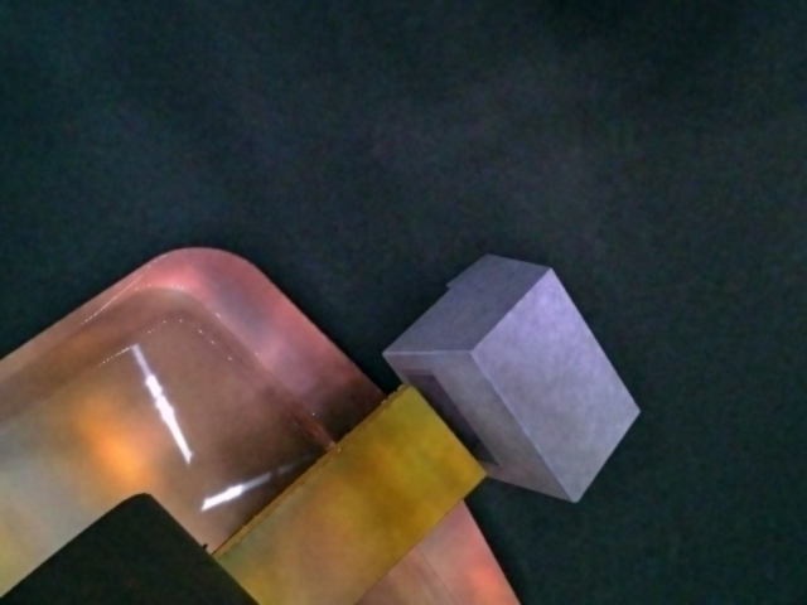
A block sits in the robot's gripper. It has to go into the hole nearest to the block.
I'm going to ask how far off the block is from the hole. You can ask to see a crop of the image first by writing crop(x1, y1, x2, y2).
crop(150, 175, 580, 605)
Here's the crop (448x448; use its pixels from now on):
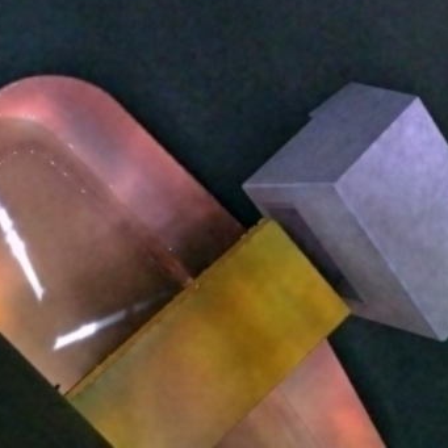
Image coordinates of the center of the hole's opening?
[312, 254]
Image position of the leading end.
[306, 262]
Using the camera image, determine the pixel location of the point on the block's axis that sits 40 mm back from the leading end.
[154, 403]
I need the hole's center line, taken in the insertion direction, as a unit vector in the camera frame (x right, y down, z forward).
[0.67, -0.60, 0.44]
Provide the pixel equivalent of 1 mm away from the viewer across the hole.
1.7
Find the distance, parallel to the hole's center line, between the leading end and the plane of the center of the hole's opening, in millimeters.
3.3 mm
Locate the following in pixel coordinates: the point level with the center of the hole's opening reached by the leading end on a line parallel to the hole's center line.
[315, 251]
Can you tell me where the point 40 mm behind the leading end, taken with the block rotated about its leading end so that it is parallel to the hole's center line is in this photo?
[162, 421]
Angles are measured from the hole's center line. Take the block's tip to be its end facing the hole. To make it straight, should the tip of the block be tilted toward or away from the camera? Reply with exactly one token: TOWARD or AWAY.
AWAY
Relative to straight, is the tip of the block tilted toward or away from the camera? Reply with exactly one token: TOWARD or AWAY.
TOWARD
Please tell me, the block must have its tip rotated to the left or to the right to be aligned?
To the left.
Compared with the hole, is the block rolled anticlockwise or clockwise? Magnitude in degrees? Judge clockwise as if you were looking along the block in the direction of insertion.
Anticlockwise, 13.3°
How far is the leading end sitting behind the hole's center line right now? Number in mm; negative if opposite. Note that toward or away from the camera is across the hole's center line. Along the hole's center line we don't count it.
-2.3
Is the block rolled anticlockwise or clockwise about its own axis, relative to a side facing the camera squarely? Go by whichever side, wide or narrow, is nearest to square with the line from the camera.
Clockwise
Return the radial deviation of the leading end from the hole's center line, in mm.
2.3 mm
